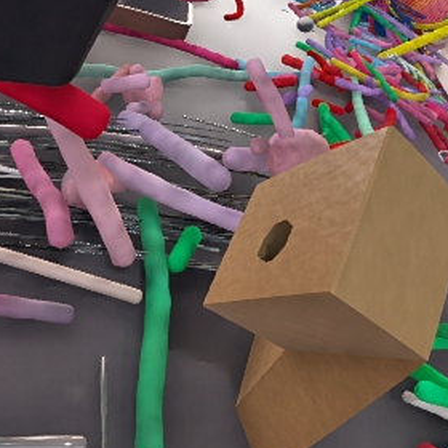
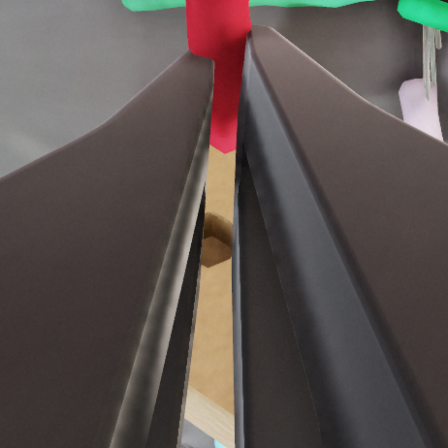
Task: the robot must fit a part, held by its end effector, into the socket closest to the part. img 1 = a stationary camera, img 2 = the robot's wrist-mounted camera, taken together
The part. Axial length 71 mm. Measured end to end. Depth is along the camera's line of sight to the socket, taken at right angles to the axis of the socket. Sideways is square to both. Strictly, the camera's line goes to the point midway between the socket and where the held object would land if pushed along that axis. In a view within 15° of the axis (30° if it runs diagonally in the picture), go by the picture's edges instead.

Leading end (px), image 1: (105, 129)
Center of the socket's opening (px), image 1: (274, 241)
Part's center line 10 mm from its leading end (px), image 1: (54, 96)
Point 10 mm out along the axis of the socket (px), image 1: (228, 211)
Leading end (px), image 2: (226, 136)
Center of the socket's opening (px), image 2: (210, 238)
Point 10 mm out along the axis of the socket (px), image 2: (210, 213)
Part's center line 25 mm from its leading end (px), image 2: (228, 36)
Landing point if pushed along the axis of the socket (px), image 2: (222, 239)
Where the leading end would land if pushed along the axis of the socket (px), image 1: (274, 233)
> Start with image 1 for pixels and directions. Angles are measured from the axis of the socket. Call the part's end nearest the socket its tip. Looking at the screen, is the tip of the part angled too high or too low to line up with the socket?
Too low
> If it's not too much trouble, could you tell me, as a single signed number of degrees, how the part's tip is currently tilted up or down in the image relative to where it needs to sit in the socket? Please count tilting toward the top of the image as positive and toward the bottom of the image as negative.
-3°
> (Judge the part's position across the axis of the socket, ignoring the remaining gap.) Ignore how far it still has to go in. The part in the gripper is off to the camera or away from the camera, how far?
Away from the camera, 1.6 mm.
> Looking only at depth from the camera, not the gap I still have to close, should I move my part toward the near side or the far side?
Toward the near side.
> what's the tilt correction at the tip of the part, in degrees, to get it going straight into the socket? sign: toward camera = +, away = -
+3°
